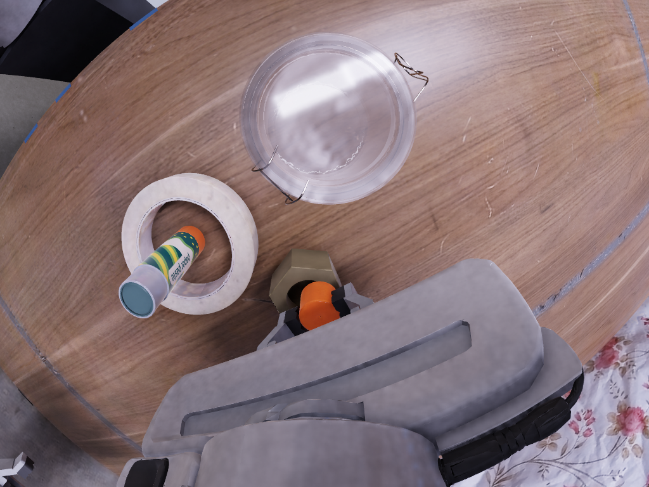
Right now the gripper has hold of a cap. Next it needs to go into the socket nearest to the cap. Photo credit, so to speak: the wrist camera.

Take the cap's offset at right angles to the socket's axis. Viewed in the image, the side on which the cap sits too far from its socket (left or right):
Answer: Right
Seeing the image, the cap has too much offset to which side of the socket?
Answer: The right
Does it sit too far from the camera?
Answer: No.
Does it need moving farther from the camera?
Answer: Yes.
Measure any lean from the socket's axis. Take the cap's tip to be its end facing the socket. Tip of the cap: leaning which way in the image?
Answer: Right
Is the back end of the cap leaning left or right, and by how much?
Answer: Left, 4°
